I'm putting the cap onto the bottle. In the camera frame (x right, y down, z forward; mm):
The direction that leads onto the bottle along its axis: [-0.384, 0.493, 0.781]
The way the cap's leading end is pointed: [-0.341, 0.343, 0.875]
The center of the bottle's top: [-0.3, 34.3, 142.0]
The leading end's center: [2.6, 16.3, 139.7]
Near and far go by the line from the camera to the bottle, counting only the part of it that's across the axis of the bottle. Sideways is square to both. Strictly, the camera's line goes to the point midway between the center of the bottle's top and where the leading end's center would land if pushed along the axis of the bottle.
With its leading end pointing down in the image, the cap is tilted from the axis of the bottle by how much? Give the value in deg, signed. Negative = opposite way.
-5

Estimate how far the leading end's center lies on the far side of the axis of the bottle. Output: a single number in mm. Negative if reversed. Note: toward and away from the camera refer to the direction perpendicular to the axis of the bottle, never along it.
8.9

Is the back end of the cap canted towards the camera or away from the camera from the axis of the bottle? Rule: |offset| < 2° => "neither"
Towards

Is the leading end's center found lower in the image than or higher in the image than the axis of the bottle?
Higher
